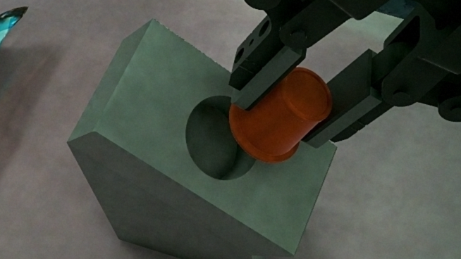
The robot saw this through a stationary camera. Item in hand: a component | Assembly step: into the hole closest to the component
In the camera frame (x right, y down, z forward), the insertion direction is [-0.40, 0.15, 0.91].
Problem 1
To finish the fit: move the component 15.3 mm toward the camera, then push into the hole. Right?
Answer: No. Swing the component's rear end 14.9 degrees down in the image and 4.3 degrees toward the camera, pivoting on its leading end. Then make that move, and slide it straight in.
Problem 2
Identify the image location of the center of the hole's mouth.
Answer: [223, 137]
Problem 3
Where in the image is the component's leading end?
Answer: [263, 126]
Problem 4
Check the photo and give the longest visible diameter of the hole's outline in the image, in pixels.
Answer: 86 px
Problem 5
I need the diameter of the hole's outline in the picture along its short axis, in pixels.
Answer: 73 px
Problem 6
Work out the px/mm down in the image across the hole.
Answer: 2.6
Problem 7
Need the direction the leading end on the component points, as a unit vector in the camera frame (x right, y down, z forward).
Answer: [-0.38, 0.41, 0.83]
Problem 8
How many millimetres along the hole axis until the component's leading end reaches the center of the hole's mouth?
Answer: 5.4 mm
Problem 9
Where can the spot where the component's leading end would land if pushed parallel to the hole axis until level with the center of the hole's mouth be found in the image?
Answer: [255, 128]
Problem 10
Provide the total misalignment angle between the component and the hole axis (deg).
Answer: 15.5 degrees
